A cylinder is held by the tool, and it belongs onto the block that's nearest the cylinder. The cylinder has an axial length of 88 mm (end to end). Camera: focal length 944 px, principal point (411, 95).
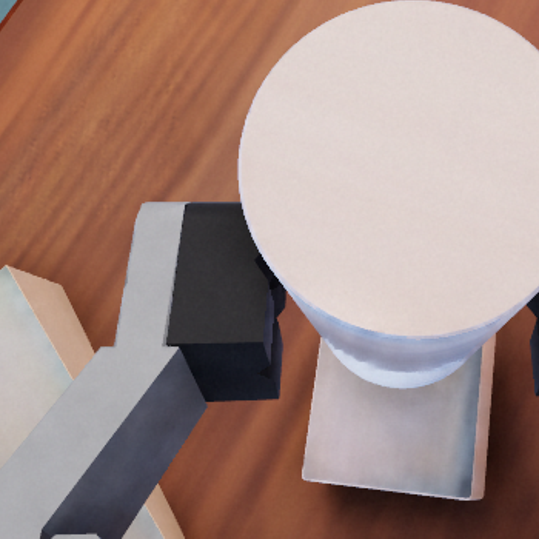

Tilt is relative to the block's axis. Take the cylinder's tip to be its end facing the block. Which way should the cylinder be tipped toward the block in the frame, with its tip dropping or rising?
dropping
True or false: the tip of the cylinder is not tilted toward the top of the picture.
False
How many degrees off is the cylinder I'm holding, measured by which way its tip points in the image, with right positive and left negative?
-12°
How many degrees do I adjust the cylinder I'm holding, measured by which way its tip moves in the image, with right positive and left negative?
12°
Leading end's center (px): (403, 298)
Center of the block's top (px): (404, 304)
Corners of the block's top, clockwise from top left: (347, 138), (500, 144), (473, 502), (299, 480)
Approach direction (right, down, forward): [0.20, 0.38, 0.91]
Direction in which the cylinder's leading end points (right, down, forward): [-0.02, 0.34, 0.94]
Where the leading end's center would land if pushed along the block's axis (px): (407, 301)
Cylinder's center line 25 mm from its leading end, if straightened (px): (368, 267)
